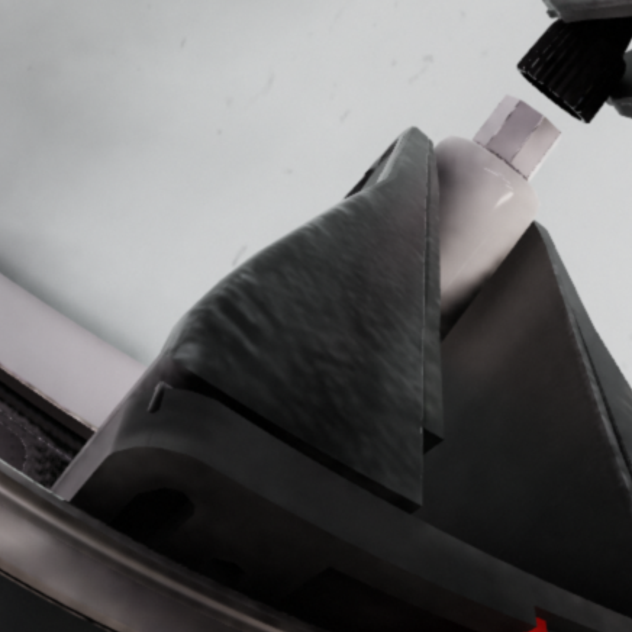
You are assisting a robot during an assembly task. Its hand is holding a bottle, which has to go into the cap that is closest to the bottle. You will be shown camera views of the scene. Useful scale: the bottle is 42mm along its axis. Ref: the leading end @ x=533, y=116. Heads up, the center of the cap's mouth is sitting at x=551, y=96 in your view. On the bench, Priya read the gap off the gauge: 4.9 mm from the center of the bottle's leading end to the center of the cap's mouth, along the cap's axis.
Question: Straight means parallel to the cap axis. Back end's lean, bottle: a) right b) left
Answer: a

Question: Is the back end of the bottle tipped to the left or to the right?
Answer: right

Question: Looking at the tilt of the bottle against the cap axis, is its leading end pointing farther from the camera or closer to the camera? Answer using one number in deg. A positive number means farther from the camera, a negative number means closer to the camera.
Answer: +7

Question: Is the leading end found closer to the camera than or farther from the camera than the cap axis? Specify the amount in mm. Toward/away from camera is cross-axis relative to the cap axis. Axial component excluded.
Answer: Hard to tell from this view: somewhere between 9.0 mm closer and 3.0 mm farther. A closer look or another angle would help.
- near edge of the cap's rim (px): x=553, y=92
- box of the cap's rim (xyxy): [521, 71, 582, 120]
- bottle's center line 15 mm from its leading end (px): x=479, y=189
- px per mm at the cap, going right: 5.8
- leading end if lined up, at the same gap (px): x=533, y=118
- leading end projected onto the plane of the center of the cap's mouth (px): x=552, y=93
